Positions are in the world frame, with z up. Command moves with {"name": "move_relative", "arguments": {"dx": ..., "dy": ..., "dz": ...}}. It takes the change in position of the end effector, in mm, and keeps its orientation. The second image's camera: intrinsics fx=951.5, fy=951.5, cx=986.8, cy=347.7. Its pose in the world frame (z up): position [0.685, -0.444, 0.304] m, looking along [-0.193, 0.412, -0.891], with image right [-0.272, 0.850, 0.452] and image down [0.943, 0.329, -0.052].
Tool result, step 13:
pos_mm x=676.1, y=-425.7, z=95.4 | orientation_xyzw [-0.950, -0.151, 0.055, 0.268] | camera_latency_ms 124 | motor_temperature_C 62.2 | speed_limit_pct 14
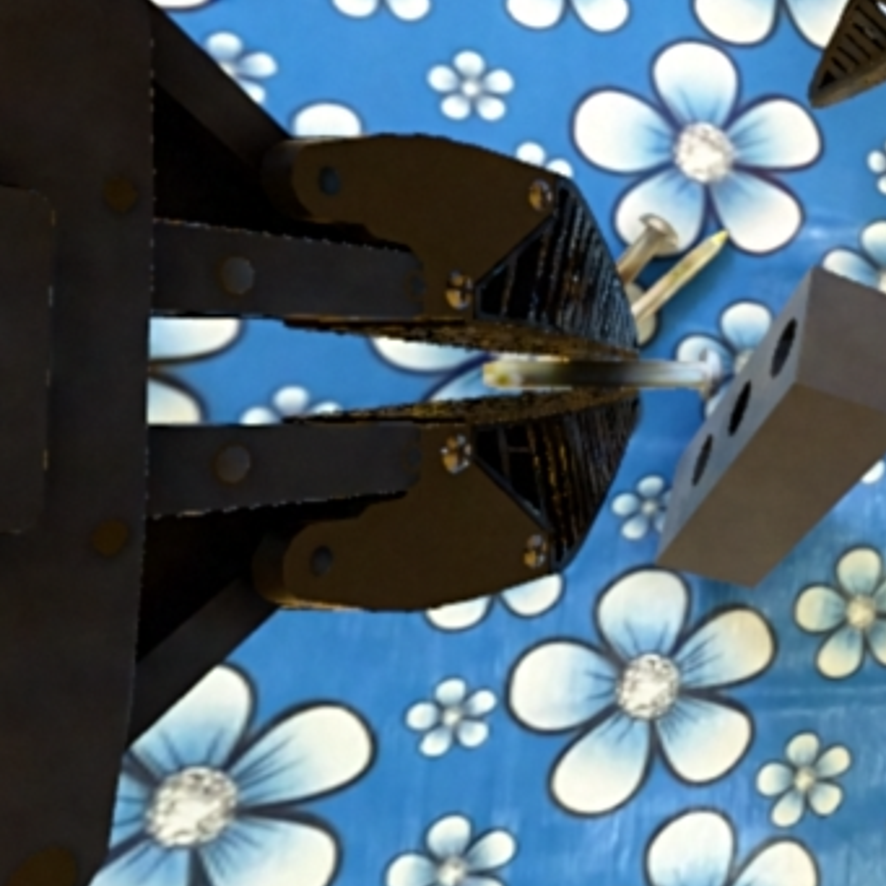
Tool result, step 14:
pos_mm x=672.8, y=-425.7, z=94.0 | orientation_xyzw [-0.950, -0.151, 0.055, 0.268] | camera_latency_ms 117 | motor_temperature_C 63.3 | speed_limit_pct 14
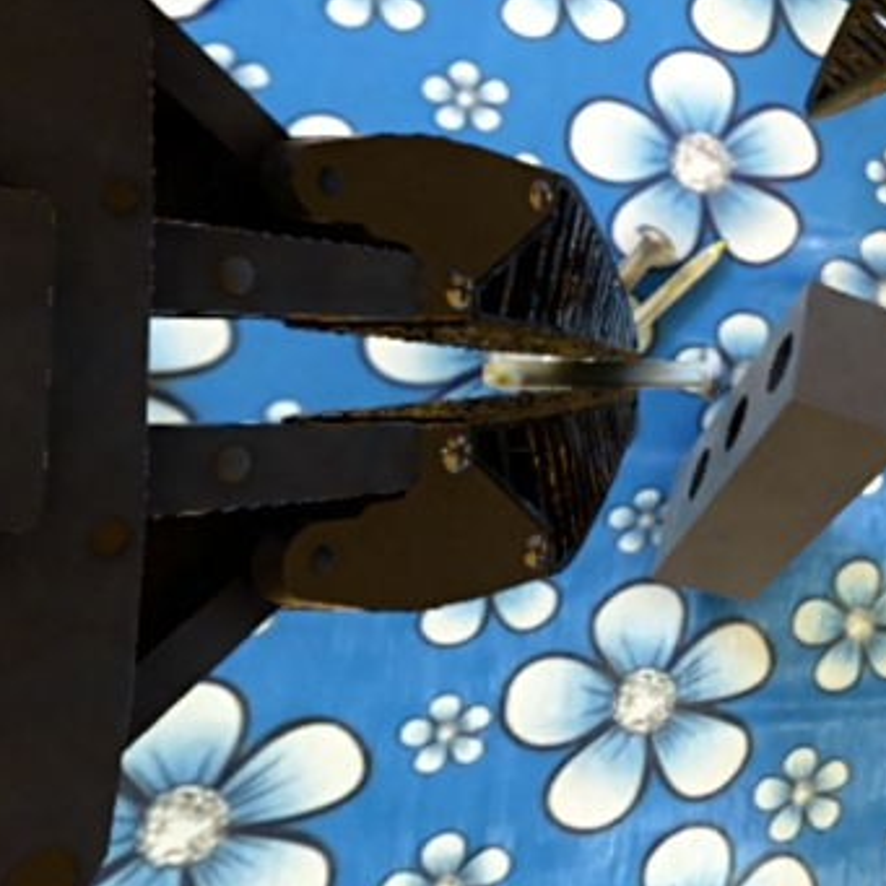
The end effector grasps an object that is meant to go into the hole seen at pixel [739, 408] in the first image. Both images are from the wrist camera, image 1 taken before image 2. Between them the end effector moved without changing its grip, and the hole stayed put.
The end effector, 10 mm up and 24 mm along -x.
{"name": "move_relative", "arguments": {"dx": -24.0, "dy": 0.0, "dz": 10.0}}
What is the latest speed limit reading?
14%
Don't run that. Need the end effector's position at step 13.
x=676.1, y=-425.7, z=95.4
